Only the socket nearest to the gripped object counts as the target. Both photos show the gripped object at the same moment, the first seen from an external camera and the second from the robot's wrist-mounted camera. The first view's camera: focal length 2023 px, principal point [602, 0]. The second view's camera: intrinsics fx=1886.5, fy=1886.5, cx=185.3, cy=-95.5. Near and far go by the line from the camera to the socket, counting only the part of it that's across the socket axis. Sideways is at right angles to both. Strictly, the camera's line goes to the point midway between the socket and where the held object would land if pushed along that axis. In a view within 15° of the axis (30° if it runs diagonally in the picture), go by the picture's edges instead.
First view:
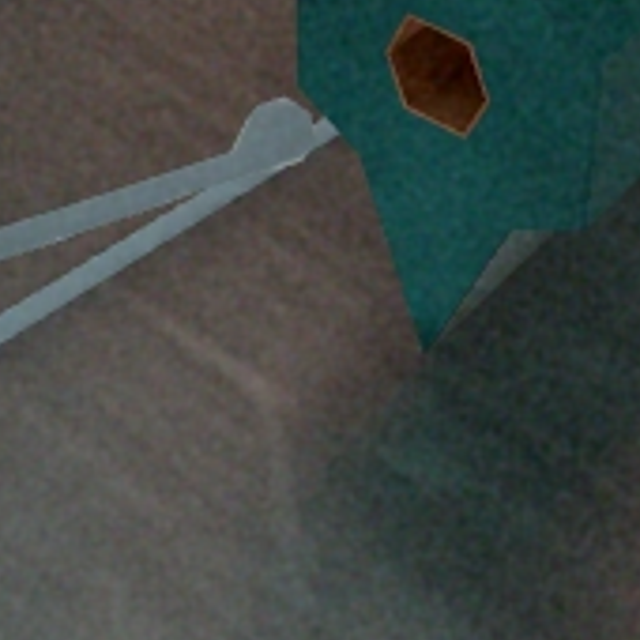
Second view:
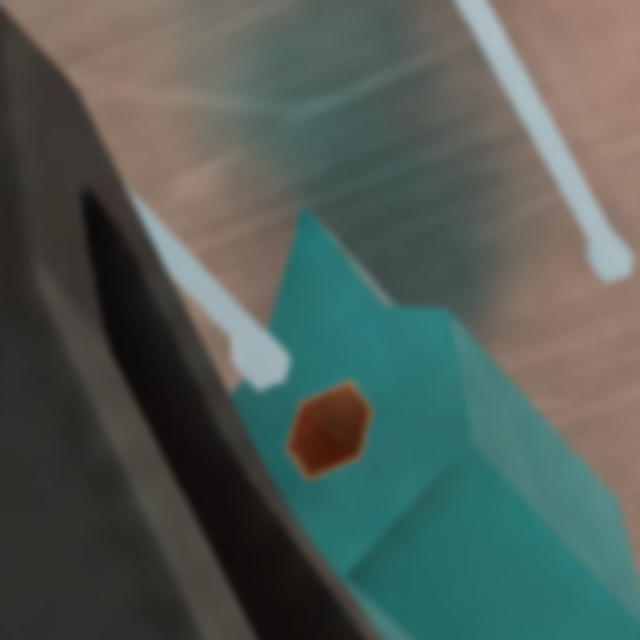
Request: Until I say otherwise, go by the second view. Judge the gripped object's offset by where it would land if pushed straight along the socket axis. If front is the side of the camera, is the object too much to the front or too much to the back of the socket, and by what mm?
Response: Too much to the front, 3.4 mm.
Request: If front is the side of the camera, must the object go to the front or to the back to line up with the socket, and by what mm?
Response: To the back, 3.4 mm.
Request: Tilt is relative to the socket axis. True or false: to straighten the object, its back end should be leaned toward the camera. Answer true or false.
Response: false
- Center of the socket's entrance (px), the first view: [436, 76]
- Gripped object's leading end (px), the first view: [306, 124]
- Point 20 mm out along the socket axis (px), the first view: [262, 216]
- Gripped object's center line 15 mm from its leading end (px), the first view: [137, 180]
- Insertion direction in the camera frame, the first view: [0.54, -0.45, 0.71]
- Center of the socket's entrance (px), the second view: [329, 429]
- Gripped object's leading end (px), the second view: [272, 371]
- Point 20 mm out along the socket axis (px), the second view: [213, 313]
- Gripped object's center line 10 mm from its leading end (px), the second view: [228, 326]
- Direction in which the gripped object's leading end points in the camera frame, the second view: [0.41, 0.57, 0.71]
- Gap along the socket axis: 13.2 mm
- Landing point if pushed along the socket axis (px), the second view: [348, 446]
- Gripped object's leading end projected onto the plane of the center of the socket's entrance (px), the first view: [419, 37]
